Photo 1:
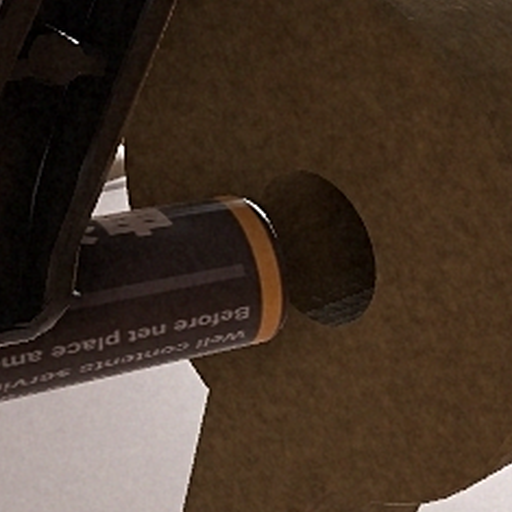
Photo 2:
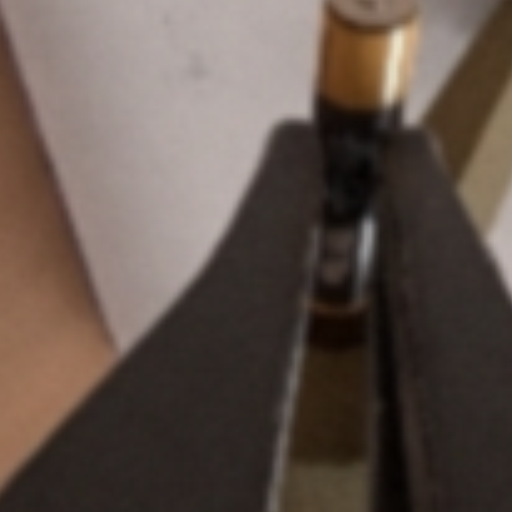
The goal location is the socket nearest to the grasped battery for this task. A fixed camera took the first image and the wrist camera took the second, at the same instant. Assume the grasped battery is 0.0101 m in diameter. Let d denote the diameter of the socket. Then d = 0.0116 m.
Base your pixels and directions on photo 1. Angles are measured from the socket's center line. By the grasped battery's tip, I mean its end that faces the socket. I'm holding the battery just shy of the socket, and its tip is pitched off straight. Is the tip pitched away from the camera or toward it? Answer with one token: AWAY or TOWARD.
TOWARD
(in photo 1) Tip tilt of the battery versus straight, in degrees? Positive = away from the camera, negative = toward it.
-13°
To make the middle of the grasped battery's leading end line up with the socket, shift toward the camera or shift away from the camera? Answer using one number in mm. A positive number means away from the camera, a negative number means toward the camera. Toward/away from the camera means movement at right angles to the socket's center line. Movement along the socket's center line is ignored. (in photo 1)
0.2
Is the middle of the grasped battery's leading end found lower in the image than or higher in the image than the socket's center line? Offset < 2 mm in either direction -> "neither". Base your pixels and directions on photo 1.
neither
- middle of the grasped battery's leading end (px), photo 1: [258, 266]
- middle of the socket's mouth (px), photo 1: [315, 249]
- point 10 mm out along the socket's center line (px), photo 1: [193, 289]
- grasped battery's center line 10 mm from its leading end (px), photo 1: [102, 296]
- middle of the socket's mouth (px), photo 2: [342, 312]
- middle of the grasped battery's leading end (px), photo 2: [335, 284]
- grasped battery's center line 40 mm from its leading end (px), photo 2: [369, 24]
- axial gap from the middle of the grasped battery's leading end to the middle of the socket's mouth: 5.0 mm
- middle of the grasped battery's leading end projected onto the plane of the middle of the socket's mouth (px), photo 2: [341, 313]
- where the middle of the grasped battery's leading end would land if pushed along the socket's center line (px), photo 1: [316, 247]
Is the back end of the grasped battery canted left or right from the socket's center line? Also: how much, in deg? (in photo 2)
right, 14°
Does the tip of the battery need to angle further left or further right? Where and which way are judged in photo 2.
Further right
